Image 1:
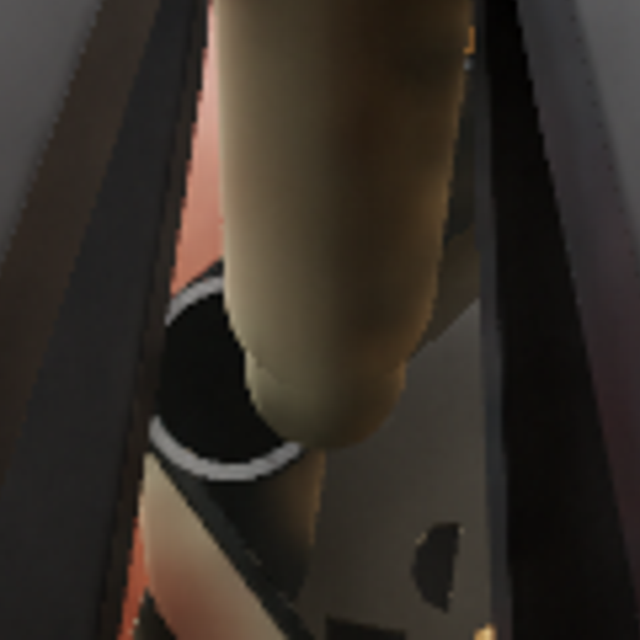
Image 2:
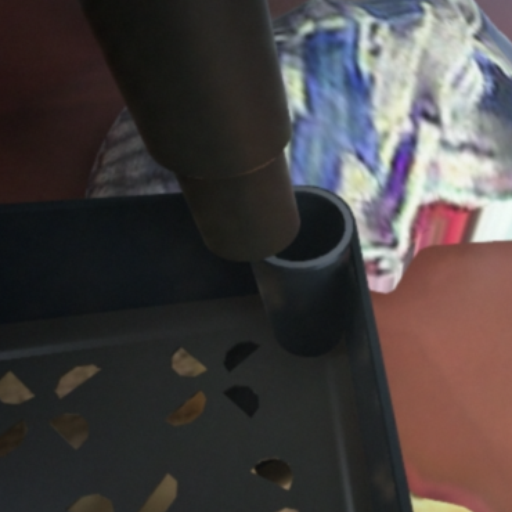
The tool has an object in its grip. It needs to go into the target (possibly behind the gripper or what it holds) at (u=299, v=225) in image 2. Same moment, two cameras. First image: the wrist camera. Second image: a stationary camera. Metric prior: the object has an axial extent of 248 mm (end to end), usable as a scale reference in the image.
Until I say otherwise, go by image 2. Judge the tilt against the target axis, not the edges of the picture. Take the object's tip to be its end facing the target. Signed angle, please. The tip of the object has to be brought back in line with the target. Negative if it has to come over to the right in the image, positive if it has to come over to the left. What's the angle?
4°

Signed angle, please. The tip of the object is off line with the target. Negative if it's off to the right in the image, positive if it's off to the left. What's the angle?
-4°

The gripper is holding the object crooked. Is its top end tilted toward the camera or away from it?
away

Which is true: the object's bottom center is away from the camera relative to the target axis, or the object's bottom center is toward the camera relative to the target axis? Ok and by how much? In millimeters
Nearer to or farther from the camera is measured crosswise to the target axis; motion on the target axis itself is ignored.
toward, 4.3 mm

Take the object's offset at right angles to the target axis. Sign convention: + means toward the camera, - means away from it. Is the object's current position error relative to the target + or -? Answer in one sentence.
The error is +.
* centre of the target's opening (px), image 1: x=234, y=373
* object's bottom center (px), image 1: x=326, y=364
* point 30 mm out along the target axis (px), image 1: x=238, y=180
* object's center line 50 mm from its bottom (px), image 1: x=340, y=74
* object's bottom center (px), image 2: x=253, y=228
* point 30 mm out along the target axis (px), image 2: x=280, y=66
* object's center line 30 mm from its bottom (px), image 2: x=188, y=32
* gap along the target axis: 5.7 mm
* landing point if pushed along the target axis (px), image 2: x=258, y=251
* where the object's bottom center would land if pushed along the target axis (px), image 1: x=323, y=397
